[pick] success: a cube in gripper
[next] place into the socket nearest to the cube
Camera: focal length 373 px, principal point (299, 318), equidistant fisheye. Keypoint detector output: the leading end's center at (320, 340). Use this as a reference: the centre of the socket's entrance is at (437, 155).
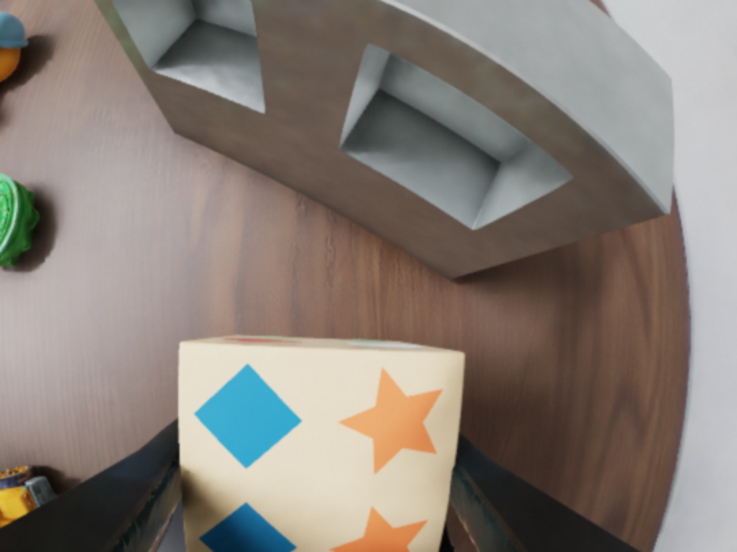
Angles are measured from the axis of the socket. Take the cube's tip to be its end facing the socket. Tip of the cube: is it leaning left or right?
Left.
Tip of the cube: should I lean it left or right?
Right.
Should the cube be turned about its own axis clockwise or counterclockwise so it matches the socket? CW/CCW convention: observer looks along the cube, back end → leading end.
clockwise
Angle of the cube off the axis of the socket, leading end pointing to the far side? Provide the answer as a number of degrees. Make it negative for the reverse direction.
-3
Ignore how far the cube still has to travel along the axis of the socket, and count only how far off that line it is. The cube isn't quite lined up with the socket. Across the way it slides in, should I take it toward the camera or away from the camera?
toward
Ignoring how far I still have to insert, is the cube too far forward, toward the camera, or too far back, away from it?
It's too far back.
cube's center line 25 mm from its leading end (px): (315, 446)
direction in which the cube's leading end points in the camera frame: [0.04, -1.00, 0.02]
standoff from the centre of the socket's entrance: 54.8 mm
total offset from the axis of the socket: 4.1 mm
